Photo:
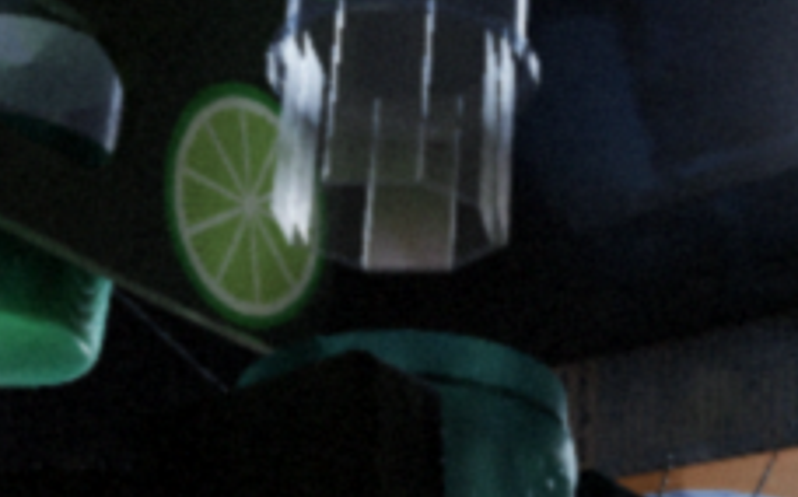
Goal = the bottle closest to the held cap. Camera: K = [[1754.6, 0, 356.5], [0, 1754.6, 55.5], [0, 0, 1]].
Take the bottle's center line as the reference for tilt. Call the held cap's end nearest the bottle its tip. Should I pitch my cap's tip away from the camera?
No.
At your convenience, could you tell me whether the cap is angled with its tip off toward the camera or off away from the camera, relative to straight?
Away
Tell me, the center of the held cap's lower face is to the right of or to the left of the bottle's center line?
right
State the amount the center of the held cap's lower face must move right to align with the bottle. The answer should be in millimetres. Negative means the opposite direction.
-1.8
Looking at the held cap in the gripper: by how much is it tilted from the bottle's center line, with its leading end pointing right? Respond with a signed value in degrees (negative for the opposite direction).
-3
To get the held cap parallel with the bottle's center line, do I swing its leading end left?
no
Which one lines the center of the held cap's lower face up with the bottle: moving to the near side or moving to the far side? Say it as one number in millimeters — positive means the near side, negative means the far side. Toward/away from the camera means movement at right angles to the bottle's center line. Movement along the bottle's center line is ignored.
-10.0
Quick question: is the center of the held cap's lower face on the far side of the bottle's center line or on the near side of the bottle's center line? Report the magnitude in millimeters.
near side, 10.0 mm
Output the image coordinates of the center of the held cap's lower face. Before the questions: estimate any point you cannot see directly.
x=400, y=397
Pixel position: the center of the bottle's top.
x=390, y=226
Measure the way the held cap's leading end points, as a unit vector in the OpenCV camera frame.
[0.02, -0.84, 0.55]
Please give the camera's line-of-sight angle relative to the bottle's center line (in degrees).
66°
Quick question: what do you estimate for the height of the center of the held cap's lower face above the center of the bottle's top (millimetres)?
18.5 mm
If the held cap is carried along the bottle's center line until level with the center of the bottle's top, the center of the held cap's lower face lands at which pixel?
x=415, y=178
